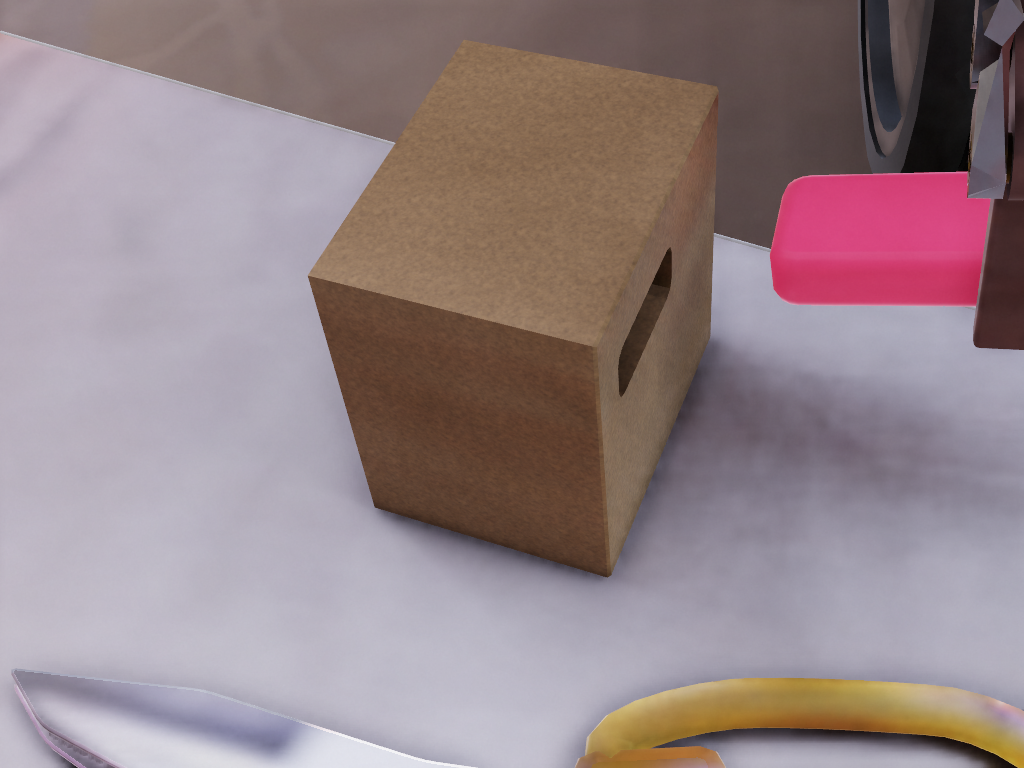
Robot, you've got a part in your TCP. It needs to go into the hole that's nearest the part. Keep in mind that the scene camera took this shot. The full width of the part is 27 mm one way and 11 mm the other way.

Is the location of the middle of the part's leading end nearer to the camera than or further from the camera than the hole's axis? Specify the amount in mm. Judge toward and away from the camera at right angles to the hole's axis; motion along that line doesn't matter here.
15 mm further
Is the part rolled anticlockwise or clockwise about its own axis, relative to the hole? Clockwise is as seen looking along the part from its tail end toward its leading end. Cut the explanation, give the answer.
Clockwise
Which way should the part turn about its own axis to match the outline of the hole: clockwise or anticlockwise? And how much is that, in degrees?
6° anticlockwise
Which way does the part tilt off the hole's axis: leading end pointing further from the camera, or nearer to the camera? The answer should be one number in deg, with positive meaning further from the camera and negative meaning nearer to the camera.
1
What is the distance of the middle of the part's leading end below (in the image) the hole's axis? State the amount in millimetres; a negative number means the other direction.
-19
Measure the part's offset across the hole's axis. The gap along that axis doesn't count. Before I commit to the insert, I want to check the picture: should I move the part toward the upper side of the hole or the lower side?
Move it toward the lower side in the picture.
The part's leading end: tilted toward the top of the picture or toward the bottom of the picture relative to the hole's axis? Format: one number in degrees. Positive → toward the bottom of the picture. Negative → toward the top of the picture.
13
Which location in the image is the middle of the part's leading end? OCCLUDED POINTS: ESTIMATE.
(777, 239)
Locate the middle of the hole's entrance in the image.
(646, 321)
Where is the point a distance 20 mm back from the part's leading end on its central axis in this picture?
(892, 238)
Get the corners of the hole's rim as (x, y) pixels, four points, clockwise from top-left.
(671, 240), (671, 288), (619, 404), (617, 357)
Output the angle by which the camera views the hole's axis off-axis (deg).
77
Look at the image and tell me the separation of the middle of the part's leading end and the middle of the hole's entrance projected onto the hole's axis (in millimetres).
16
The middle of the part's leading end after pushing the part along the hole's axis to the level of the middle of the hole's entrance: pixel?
(689, 220)
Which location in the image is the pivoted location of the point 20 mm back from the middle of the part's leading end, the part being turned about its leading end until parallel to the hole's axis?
(889, 263)
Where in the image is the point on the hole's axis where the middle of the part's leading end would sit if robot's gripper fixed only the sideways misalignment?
(737, 343)
